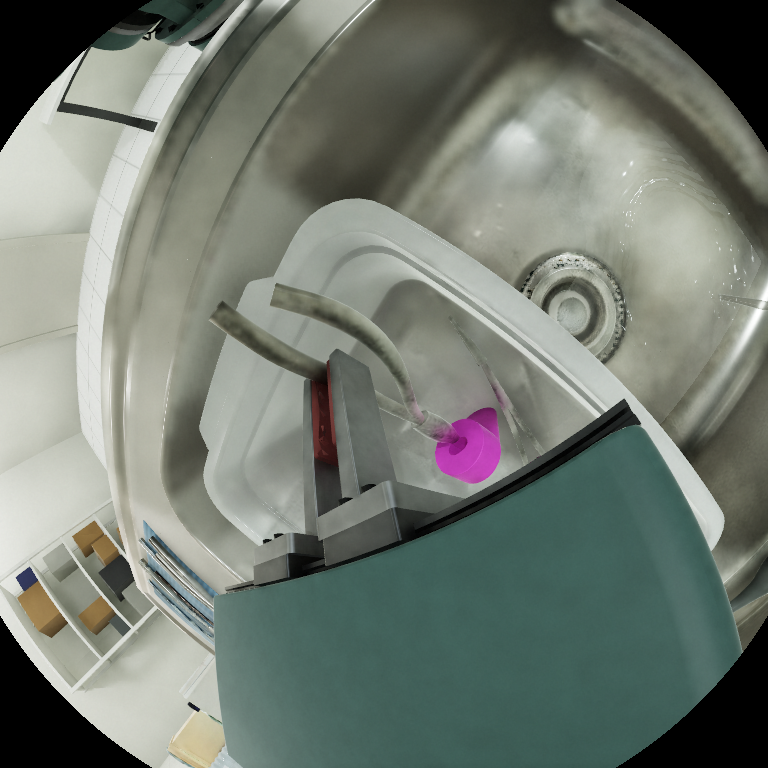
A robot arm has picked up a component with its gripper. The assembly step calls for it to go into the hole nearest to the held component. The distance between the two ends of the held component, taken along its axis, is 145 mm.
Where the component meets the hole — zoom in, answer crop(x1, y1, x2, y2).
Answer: crop(400, 380, 500, 480)
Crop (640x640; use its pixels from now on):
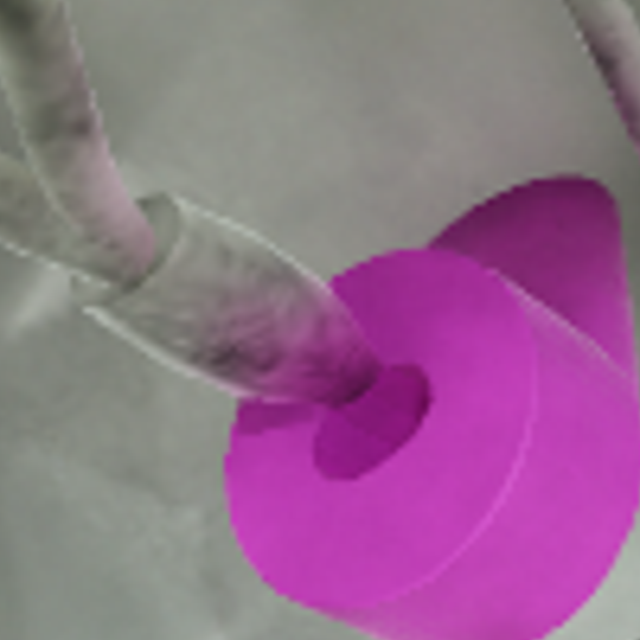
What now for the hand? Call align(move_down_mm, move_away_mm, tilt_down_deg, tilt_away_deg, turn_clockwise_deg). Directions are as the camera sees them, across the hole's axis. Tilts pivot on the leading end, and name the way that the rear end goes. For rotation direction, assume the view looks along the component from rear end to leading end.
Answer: align(2.6, -4.1, -1, 6, 0)
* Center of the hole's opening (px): (371, 422)
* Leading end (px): (351, 379)
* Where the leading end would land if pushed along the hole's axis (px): (358, 383)
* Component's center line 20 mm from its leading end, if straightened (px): (214, 298)
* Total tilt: 6 degrees
